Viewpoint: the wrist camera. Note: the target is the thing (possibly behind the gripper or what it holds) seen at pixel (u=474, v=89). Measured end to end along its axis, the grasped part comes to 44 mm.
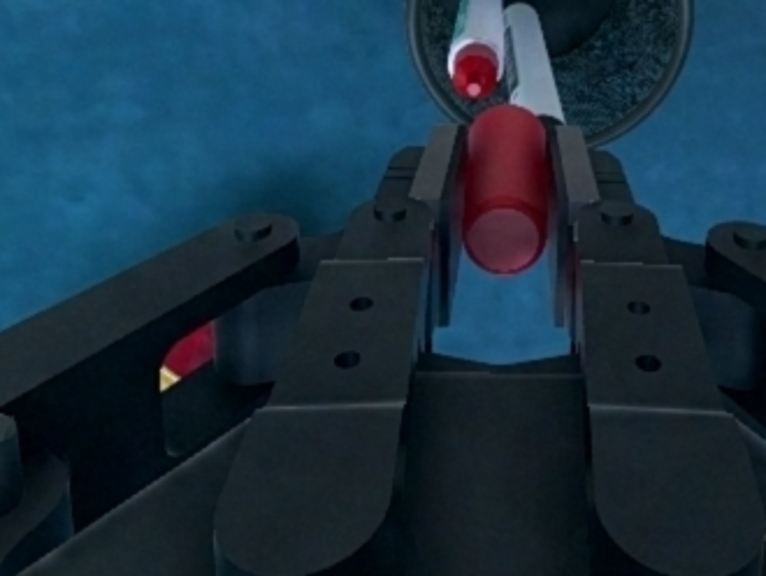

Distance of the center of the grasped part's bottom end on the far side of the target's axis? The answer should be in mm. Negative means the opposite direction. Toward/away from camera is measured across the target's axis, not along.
+3.1
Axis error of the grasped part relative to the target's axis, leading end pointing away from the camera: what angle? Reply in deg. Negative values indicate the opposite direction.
+1
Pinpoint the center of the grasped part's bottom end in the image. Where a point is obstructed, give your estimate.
[507, 141]
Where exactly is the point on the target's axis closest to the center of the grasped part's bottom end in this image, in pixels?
[475, 130]
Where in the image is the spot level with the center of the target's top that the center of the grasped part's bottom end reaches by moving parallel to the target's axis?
[501, 98]
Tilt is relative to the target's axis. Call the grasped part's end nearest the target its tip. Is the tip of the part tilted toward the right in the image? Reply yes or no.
yes
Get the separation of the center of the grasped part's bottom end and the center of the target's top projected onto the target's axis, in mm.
28.9
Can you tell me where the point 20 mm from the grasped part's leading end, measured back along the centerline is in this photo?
[506, 179]
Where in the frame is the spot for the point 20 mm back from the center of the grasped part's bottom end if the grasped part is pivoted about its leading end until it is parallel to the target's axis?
[512, 179]
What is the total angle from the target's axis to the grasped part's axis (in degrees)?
4
